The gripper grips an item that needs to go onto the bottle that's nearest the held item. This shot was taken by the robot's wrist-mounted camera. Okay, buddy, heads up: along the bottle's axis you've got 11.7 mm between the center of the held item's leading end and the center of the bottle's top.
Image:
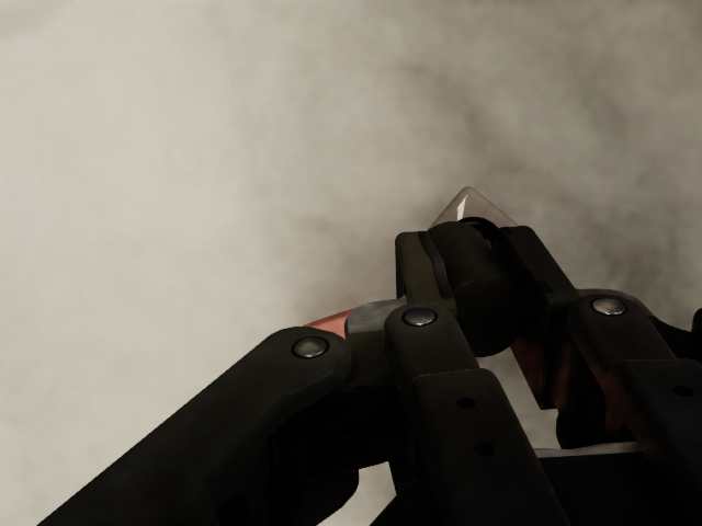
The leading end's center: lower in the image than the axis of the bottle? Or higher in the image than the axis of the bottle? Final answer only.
Lower
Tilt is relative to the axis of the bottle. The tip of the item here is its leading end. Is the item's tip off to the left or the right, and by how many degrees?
The left, 9°
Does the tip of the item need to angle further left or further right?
Further right
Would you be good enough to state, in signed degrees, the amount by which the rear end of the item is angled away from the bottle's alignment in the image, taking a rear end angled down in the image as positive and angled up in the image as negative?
+20°
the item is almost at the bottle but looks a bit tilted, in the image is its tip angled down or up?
its tip is angled up.
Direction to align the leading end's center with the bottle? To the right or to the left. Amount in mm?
Right, 7.2 mm
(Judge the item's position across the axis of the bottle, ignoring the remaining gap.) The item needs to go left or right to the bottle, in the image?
Right
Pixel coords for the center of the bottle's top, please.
(479, 248)
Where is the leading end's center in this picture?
(450, 256)
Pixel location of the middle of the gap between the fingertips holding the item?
(461, 270)
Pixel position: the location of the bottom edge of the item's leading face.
(448, 290)
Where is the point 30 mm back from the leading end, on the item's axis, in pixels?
(477, 308)
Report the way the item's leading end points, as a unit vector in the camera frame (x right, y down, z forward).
[-0.06, -0.35, 0.94]
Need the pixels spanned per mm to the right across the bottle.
4.2
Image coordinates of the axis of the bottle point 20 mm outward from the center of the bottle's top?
(485, 248)
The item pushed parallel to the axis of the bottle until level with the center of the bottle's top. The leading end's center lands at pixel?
(449, 255)
